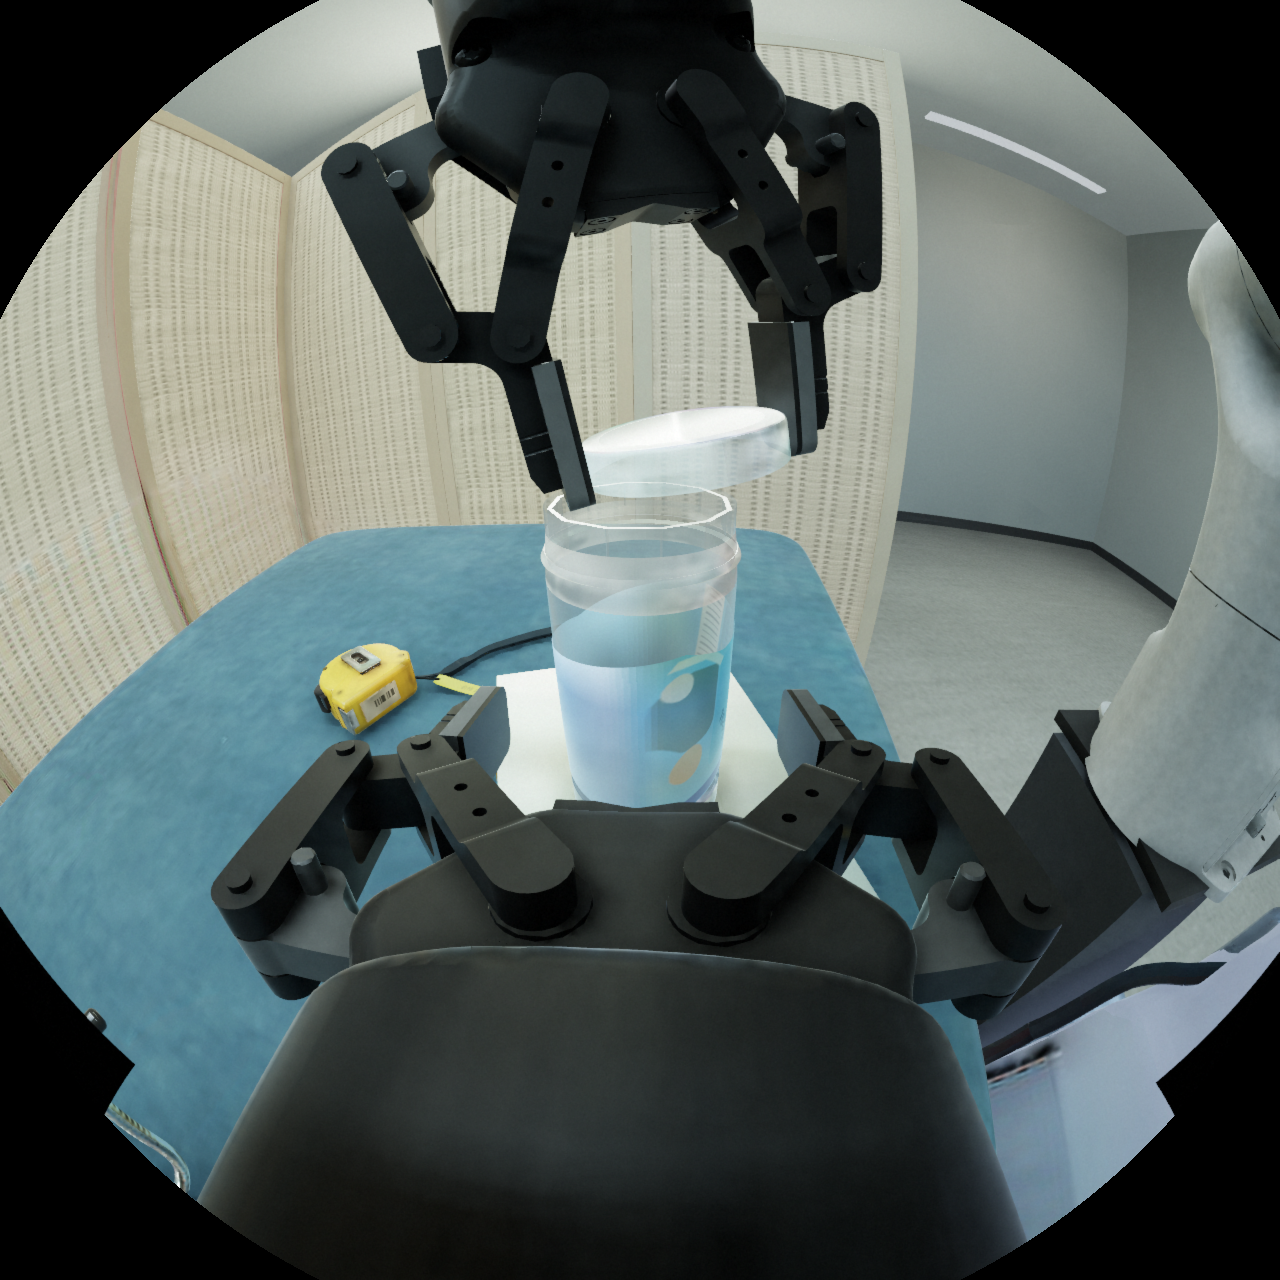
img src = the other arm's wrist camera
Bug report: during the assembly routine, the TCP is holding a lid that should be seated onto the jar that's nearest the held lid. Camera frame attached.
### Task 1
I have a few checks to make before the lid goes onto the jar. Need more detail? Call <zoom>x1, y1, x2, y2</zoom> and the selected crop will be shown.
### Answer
<zoom>420, 290, 950, 820</zoom>
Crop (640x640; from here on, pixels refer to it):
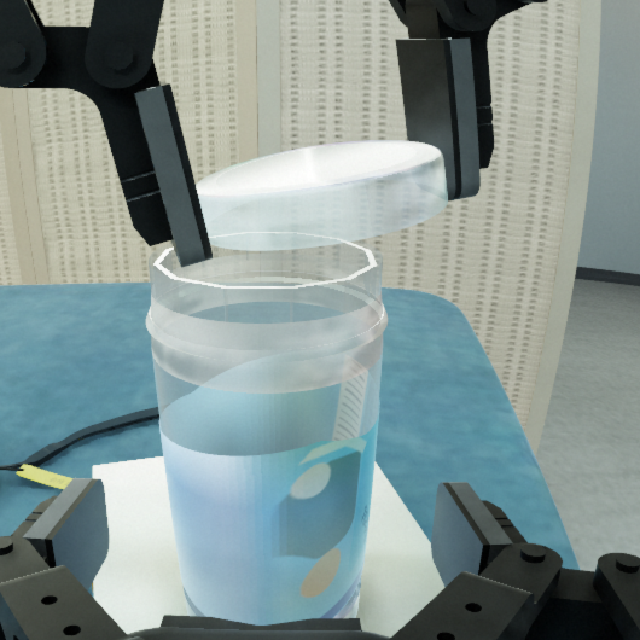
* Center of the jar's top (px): (264, 254)
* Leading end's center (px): (323, 208)
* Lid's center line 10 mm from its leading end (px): (316, 166)
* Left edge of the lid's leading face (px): (203, 229)
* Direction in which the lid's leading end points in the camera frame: [0.19, 0.82, 0.55]
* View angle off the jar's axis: 75 degrees
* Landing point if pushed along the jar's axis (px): (323, 250)

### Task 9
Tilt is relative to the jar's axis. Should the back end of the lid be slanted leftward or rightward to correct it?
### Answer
It should be slanted rightward.

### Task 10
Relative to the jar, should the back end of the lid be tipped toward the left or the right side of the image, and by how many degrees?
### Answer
Toward the right side, 10 degrees

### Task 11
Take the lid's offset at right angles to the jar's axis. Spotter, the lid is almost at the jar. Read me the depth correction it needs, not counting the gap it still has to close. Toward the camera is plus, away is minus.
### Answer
+5 mm

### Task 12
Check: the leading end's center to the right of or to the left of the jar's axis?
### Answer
Right

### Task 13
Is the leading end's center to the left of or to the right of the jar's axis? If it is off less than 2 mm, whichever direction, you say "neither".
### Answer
Right

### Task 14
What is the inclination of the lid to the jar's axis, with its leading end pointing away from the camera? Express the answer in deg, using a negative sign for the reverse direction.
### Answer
+3
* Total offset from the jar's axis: 14 mm
